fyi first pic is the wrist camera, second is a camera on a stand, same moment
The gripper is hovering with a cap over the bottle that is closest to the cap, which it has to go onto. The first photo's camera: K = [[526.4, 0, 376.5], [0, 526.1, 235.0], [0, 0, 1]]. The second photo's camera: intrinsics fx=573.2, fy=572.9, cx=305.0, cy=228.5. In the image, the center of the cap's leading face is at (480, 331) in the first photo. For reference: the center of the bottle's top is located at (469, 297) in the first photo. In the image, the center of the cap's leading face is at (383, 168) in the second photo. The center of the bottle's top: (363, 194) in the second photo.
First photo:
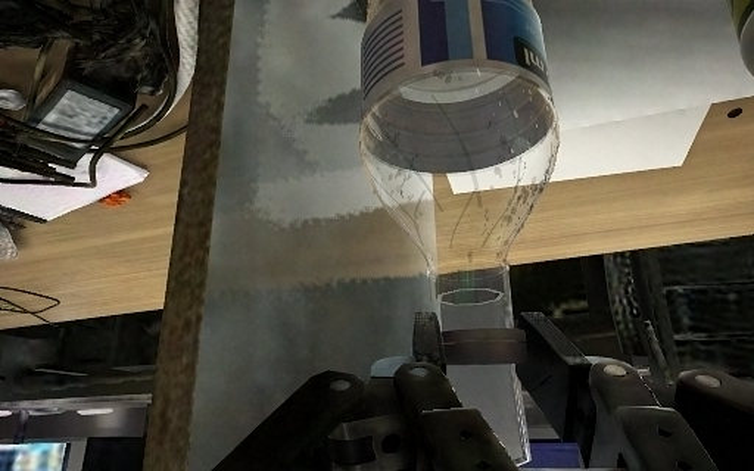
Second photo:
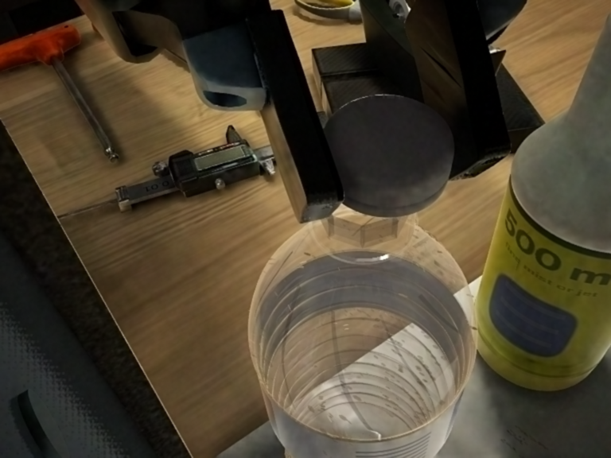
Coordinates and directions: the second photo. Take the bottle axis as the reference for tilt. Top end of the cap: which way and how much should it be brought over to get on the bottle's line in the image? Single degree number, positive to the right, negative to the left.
-3°

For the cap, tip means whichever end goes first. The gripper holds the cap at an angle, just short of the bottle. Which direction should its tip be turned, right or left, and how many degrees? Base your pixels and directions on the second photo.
Right, 3 degrees

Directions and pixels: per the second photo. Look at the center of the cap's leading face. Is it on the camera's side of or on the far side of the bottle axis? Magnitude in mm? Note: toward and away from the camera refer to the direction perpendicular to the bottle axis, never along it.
2.0 mm to the camera's side

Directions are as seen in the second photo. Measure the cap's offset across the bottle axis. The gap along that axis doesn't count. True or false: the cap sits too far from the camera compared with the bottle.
False

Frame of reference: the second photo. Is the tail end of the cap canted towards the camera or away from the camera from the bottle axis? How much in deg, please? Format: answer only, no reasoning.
6 degrees towards

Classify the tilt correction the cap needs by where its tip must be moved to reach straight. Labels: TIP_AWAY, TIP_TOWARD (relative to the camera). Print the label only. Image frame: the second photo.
TIP_TOWARD

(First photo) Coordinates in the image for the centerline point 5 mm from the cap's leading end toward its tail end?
(481, 348)

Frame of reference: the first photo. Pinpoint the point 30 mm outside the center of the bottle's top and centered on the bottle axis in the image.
(477, 399)

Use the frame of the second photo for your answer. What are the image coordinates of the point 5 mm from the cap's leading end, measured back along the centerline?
(386, 151)

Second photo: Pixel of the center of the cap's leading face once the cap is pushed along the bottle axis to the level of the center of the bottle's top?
(382, 201)

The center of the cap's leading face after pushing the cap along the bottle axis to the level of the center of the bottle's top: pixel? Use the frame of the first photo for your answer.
(477, 300)
